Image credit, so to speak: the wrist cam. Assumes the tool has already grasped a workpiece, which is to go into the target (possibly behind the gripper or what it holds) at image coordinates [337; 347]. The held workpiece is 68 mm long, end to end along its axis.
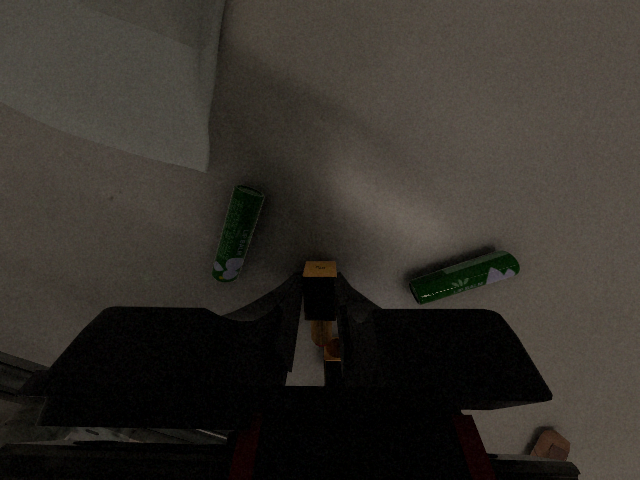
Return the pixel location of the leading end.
[321, 340]
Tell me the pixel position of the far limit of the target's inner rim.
[336, 338]
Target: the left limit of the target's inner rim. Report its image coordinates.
[325, 347]
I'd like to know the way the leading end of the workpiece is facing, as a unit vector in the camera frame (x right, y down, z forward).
[0.02, 0.94, 0.35]
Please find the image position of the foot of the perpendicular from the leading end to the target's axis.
[337, 338]
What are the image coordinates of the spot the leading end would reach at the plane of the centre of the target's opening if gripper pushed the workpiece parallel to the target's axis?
[321, 349]
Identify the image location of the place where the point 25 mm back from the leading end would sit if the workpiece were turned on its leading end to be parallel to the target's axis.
[320, 316]
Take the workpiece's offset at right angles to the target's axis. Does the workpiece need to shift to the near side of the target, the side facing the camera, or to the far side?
far
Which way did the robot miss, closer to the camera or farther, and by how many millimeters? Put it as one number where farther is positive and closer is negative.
-2.3 mm
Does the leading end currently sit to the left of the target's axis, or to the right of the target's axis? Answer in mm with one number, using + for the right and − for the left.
-13.2
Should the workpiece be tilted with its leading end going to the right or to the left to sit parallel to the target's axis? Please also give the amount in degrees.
0°
